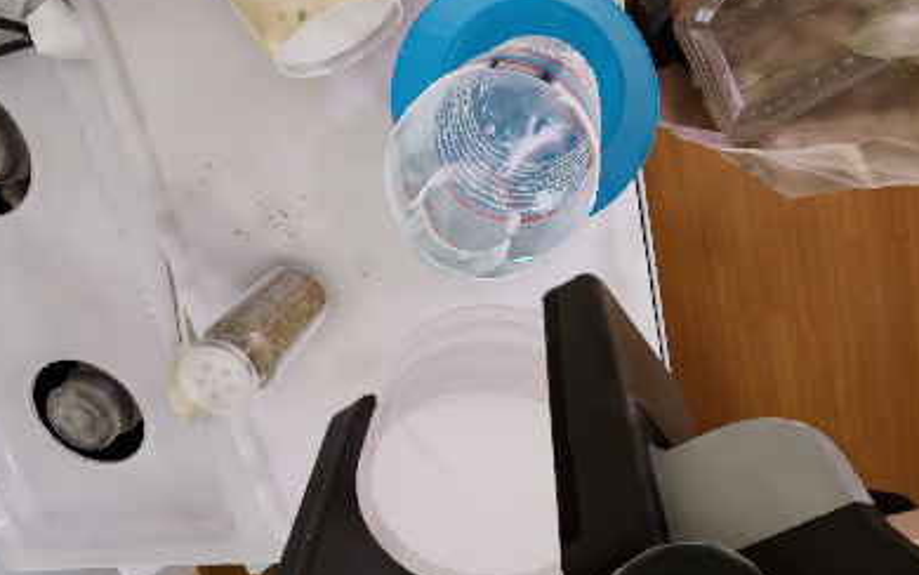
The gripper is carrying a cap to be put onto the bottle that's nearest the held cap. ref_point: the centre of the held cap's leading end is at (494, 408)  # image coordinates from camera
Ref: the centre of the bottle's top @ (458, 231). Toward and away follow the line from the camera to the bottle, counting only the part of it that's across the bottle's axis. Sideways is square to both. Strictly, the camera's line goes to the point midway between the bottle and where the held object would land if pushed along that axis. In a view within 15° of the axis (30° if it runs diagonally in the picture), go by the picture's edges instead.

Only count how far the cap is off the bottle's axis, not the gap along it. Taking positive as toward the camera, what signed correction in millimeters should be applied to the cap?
-12.3 mm
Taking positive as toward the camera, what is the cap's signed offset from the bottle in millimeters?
+12.3 mm
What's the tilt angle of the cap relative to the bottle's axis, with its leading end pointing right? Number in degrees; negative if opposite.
-5.8
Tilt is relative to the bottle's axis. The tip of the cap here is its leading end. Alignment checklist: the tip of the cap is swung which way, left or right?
left
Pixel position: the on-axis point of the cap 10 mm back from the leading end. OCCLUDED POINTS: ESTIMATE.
(489, 468)
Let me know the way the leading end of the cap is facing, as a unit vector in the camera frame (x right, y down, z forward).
[0.06, -0.35, 0.93]
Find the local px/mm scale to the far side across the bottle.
4.0
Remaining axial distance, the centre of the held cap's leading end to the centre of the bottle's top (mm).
71.0 mm
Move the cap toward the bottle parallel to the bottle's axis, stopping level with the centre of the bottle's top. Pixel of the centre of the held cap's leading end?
(544, 212)
